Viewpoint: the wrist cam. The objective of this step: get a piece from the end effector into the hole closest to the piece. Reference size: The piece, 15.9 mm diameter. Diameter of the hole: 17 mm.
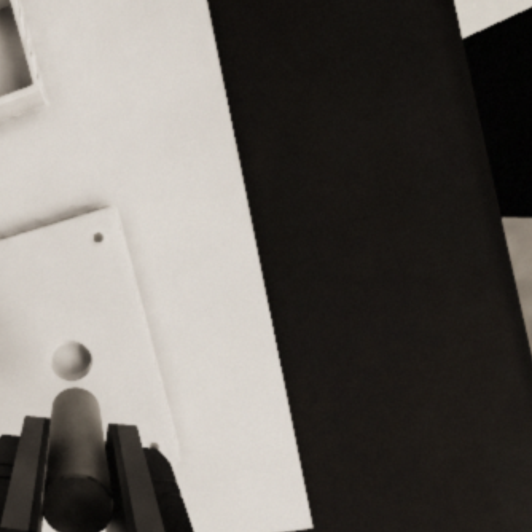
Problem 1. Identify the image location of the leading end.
(75, 409)
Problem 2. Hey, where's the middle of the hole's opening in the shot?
(70, 361)
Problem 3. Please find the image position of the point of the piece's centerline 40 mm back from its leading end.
(76, 482)
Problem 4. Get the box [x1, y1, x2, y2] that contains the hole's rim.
[49, 341, 91, 380]
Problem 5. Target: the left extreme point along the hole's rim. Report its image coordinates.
(49, 359)
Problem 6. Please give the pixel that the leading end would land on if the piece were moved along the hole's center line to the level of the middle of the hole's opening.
(78, 371)
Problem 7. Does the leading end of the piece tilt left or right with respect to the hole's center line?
left
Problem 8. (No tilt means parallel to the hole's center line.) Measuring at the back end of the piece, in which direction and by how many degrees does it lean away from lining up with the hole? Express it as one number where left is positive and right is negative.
-2°
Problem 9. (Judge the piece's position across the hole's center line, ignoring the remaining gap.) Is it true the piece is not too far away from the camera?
No
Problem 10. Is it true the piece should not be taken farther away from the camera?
Yes
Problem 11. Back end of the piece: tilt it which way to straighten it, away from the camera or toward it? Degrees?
Away from the camera, 2°
